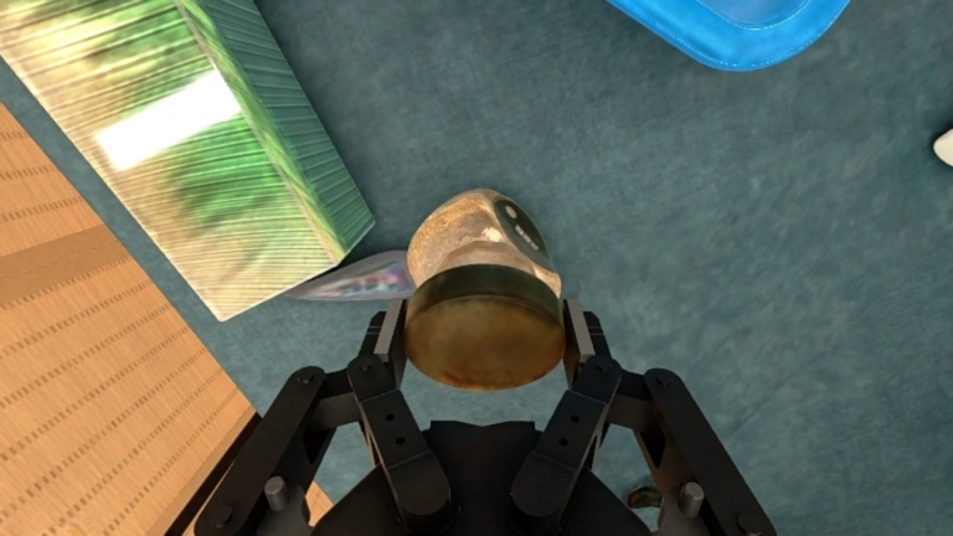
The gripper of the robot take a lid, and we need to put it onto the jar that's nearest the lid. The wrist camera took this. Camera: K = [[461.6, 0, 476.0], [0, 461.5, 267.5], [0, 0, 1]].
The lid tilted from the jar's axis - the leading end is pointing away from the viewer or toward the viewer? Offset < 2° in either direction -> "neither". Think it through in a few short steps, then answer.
Leading end at (484, 316)
10 mm back along its center line: (484, 335)
If it were straight, that would be at (484, 327)
The difference has a component of 9.4 px away from the viewer
At about 2.18 px/mm, that's 9.4 / 2.18 = 4.3 mm
Its rear end leans asin(4.3 / 10) = 25° that way, so its leading end points toward the viewer
So: toward
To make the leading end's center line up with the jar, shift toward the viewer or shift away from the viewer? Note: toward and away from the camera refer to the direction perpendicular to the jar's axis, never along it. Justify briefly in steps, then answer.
Leading end at (484, 316), jar at (486, 302)
Gap along the axis ≈ 36.4 mm
Pushed straight on, it lands at (484, 285)
Its miss has a component of 17.6 px toward the viewer
Scale that way ≈ 1.82 px/mm
Offset = 17.6 / 1.82 = 9.7 mm
So: away
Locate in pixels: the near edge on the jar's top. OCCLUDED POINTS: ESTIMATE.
(485, 248)
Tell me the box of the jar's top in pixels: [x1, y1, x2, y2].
[429, 248, 543, 353]
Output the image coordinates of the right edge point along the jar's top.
(543, 301)
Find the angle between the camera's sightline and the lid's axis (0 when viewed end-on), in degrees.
51°
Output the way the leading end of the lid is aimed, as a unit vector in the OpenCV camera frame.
[0.02, -0.71, 0.71]
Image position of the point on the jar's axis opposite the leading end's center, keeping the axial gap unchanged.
(487, 336)
